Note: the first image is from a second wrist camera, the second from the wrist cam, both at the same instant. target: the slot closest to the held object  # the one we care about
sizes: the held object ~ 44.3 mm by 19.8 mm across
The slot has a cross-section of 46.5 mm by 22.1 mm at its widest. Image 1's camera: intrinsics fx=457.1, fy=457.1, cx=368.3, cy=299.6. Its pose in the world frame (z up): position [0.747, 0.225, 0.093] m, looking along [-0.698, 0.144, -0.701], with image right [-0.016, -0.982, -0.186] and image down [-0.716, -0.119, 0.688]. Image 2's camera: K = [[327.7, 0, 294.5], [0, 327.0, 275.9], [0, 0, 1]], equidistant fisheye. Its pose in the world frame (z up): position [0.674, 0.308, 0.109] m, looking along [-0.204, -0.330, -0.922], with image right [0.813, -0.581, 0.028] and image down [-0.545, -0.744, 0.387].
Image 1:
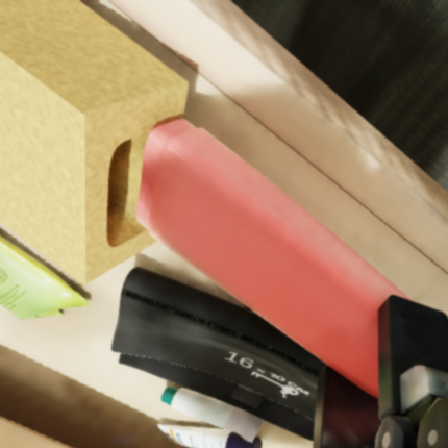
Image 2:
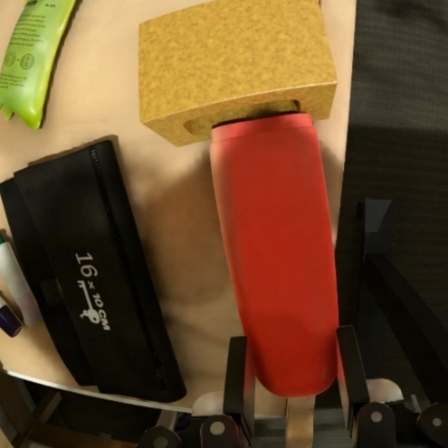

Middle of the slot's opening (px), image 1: (134, 192)
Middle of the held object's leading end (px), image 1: (160, 173)
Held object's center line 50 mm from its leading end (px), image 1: (276, 262)
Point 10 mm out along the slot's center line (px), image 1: (158, 210)
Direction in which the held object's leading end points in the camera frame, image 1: [-0.79, -0.61, 0.01]
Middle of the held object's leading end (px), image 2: (261, 126)
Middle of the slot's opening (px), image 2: (242, 117)
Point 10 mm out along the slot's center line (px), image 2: (245, 140)
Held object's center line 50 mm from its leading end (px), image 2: (278, 242)
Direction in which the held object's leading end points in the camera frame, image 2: [-0.15, -0.98, -0.11]
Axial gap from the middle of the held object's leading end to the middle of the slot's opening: 2.1 mm
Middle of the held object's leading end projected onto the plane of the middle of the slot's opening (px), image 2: (260, 121)
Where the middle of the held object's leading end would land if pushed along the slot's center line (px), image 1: (155, 169)
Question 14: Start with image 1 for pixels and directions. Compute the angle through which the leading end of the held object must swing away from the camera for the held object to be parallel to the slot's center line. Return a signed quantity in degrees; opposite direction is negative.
0
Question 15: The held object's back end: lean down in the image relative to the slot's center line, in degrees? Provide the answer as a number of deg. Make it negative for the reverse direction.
1
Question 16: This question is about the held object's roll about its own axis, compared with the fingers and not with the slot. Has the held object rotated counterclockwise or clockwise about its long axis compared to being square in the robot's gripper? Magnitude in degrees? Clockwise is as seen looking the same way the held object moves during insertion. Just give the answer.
Counterclockwise, 1°
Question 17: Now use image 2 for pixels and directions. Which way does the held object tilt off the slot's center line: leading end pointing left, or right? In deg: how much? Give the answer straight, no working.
0°
